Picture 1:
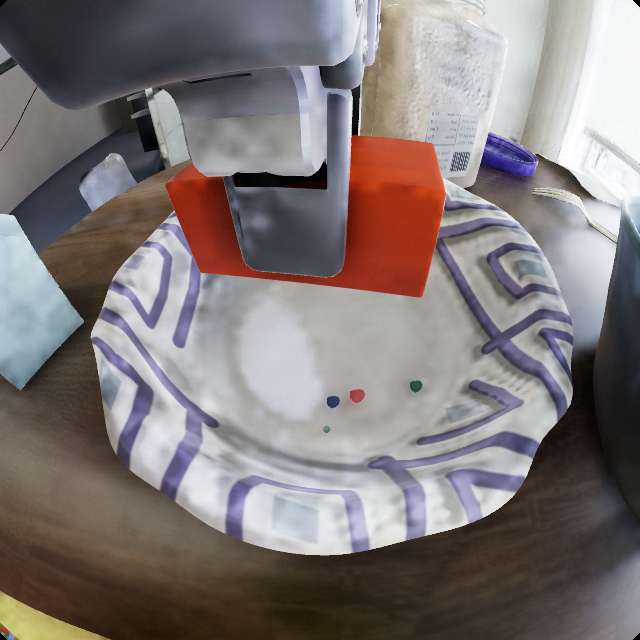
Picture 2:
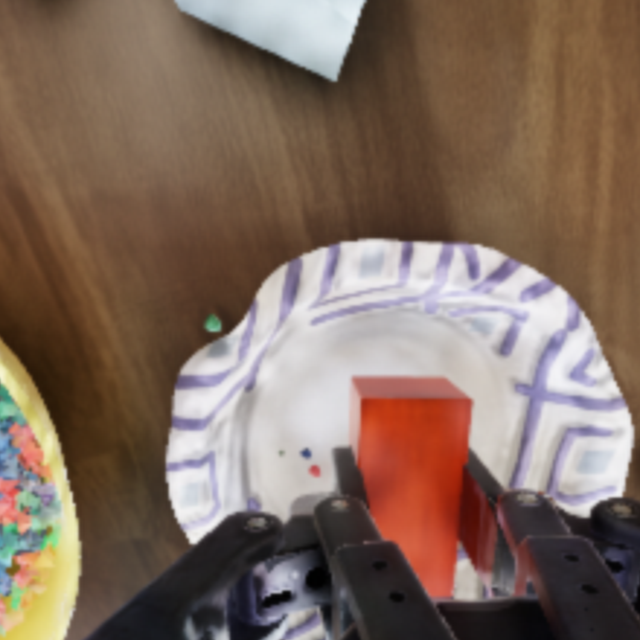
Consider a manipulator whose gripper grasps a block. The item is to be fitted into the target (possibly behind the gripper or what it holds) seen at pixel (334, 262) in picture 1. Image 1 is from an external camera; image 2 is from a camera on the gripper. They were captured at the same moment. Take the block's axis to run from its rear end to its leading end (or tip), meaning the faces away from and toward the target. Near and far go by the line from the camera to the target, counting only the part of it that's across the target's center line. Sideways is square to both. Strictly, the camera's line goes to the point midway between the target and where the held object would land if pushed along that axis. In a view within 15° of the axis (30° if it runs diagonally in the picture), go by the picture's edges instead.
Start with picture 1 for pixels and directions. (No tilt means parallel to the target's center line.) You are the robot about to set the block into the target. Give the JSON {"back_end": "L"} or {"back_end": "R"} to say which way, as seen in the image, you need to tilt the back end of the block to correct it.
{"back_end": "R"}
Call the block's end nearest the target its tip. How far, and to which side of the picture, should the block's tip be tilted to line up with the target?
3.0° to the left
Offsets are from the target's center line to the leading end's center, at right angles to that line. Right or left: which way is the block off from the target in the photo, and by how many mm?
Left, 6 mm
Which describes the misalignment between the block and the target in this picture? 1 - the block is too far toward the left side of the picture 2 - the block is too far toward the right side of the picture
1
